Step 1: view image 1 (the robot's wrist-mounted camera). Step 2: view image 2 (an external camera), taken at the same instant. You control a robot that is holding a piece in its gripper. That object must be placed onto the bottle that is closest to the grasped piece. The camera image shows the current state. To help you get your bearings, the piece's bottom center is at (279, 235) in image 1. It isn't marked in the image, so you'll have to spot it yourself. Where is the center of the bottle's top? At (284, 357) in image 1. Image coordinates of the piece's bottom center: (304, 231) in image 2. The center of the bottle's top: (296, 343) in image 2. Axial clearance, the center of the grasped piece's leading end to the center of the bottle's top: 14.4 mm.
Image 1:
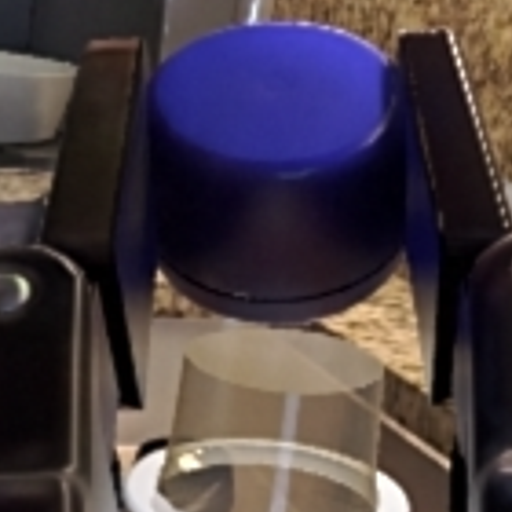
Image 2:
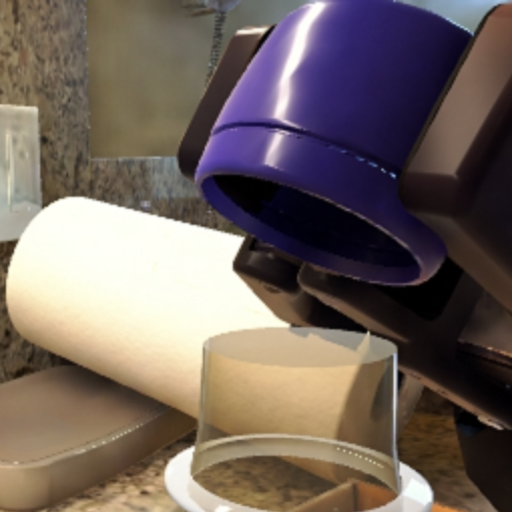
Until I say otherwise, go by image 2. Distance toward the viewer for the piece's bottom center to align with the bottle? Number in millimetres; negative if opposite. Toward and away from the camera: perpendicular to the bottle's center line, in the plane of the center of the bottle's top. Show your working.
Image 2: bottom at (304, 231), bottle at (296, 343)
Image 1: bottom at (279, 235), bottle at (284, 357)
Let g be the gap along the axis, d the offset away from image 2's camera, and s the offset to the right in image 2
s ≈ 0.5 mm
In image 2 it looks 13.4 mm out along the axis: 0.97 g + 0.22 d = 13.4
In image 1 it looks -2.2 mm across the axis (right is positive): 0.67 d - 0.74 s = -2.2
Solving: g = 14.4 mm, d = -2.7 mm
Answer: -2.7
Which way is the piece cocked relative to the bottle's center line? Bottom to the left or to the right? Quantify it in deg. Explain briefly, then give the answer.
Bottom at (304, 231)
20 mm back along its center line: (385, 78)
If it were straight, that would be at (311, 50)
The difference has a component of 78.8 px to the right
At about 9.52 px/mm, that's 78.8 / 9.52 = 8.3 mm
Its rear end leans asin(8.3 / 20) = 25° that way, so its bottom points to the left
Answer: 25° left
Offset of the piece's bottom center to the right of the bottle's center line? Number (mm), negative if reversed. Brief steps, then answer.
Bottom at (304, 231), bottle at (296, 343)
Gap along the axis ≈ 14.4 mm
Pushed straight on, it lands at (300, 348)
Its miss has a component of 4.2 px to the right
Scale that way ≈ 8.49 px/mm
Offset = 4.2 / 8.49 = 0.5 mm
Answer: 0.5
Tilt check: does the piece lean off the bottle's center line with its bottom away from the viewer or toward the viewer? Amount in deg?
21° toward
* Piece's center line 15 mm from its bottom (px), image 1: (276, 135)
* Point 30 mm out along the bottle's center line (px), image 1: (311, 106)
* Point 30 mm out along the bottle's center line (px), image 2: (305, 94)
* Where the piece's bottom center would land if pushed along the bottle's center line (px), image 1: (266, 351)
